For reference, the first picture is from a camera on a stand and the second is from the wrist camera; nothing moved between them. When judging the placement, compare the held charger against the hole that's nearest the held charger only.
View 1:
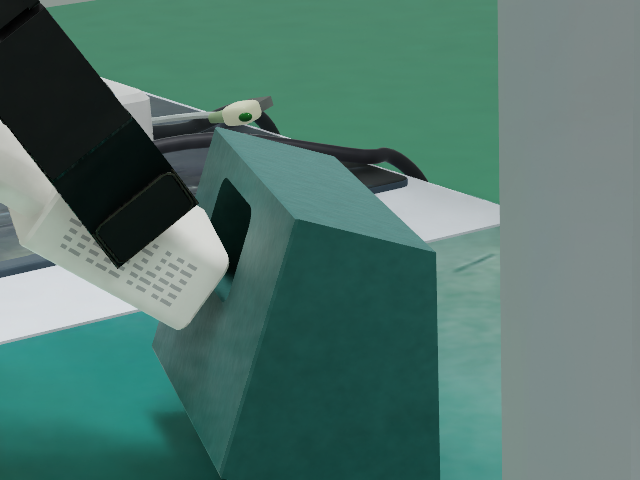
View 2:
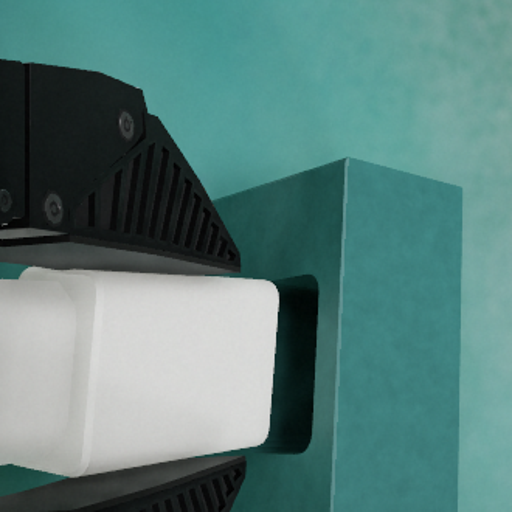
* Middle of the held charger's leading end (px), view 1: (193, 270)
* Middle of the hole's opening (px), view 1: (224, 238)
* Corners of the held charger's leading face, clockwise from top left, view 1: (204, 205), (235, 264), (181, 337), (154, 275)
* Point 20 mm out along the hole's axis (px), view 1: (154, 222)
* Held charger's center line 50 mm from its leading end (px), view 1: (41, 185)
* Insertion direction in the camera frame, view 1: [0.93, 0.22, 0.29]
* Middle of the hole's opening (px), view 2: (281, 364)
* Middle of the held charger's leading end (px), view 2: (236, 359)
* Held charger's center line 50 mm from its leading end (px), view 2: (57, 368)
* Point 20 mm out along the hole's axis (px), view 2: (204, 358)
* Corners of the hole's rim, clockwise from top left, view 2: (255, 284), (319, 271), (311, 454), (244, 453)
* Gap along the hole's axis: 5.6 mm
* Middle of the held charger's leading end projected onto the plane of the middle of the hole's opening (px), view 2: (256, 360)
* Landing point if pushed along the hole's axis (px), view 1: (212, 274)
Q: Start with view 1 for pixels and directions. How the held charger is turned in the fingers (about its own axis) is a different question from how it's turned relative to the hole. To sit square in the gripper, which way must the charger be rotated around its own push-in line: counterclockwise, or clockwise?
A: It must be rotated counterclockwise, by 8 degrees.
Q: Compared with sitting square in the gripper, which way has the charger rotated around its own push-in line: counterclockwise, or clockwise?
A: It has rotated clockwise, by 8 degrees.
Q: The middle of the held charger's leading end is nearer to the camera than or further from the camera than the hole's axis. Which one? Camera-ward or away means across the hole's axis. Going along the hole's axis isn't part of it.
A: Further
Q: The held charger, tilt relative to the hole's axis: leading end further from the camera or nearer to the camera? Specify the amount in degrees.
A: Further, 10°
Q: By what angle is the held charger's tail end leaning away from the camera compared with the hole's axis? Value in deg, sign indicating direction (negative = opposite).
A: -10
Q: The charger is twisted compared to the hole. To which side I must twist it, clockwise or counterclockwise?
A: Counterclockwise
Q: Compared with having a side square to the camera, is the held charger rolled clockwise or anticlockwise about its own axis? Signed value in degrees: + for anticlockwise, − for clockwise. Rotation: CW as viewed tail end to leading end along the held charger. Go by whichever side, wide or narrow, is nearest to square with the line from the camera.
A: -16
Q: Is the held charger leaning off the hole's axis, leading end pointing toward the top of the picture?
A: No
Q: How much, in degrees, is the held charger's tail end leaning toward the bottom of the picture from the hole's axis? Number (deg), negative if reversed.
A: -15
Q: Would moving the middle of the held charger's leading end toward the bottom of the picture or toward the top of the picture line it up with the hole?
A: Up
